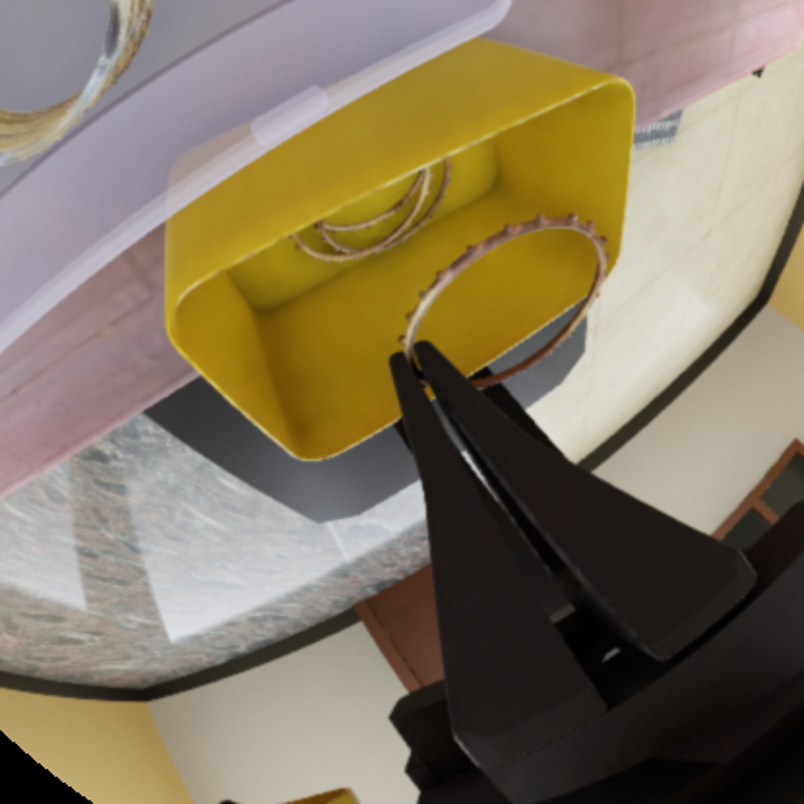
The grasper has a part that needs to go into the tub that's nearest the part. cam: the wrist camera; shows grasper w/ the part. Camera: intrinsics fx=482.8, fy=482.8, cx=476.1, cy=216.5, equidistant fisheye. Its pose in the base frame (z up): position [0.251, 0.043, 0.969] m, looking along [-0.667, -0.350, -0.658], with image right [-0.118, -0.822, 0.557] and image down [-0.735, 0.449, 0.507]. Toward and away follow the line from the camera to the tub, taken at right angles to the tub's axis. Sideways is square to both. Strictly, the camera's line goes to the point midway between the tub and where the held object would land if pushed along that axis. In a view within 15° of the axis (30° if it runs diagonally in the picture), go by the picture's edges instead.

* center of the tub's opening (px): (457, 290)
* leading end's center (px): (509, 310)
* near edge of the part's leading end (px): (457, 249)
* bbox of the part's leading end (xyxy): [397, 211, 605, 388]
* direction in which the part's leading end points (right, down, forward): [-0.46, -0.56, 0.69]
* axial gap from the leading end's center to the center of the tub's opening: 15.0 mm
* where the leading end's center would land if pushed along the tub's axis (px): (474, 274)
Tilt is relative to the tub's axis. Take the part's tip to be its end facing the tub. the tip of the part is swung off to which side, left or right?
right
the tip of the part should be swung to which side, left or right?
left
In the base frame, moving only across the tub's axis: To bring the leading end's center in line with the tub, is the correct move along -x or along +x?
-x
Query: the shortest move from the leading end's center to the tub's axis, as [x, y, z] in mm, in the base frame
[-2.0, 5.7, 0.0]
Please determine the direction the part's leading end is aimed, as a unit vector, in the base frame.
[0.01, -0.11, -0.99]
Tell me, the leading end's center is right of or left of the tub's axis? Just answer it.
right
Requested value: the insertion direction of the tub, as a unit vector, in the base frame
[0.00, 0.00, -1.00]
